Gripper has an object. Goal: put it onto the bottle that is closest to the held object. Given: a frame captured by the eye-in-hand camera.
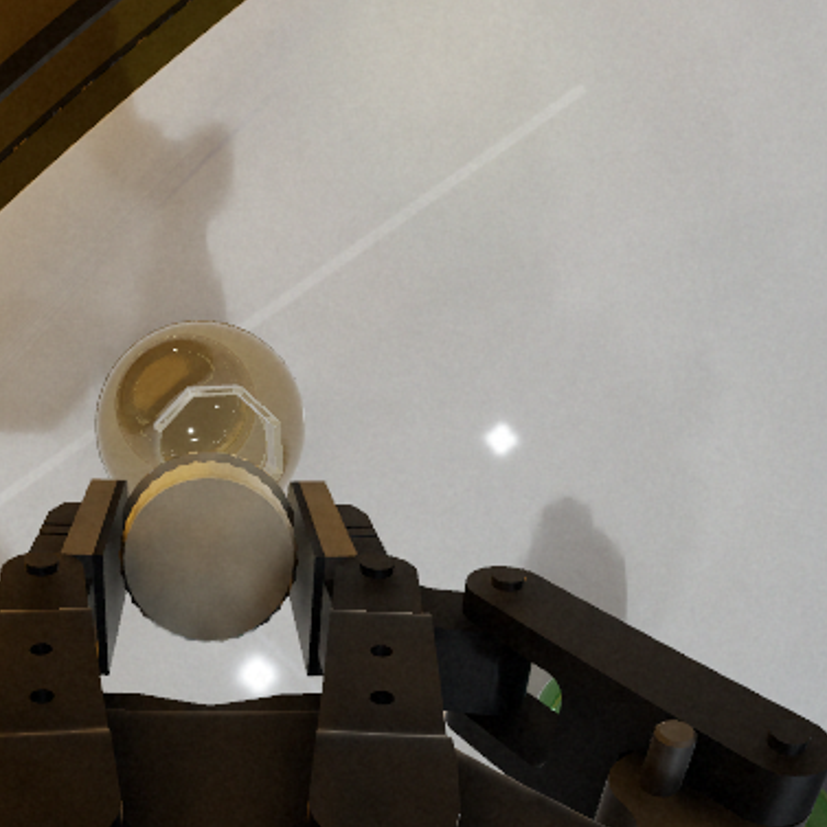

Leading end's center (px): (208, 539)
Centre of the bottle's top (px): (219, 451)
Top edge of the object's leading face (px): (207, 451)
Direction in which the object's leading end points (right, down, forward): [-0.03, 0.04, 1.00]
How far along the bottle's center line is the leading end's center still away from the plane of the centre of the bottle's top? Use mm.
Hard to tell when looking along the axis: roughly 0 to 17 mm. A look from the side would settle it.
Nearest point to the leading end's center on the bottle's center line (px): (223, 457)
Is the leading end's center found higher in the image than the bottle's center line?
No
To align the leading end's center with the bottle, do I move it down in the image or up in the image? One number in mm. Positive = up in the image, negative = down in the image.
+15.4
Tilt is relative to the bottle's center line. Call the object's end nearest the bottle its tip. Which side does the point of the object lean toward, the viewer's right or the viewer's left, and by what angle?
The viewer's right, 3°
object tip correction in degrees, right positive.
-3
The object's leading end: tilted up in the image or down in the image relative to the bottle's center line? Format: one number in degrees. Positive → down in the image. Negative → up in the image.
0
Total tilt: 3°
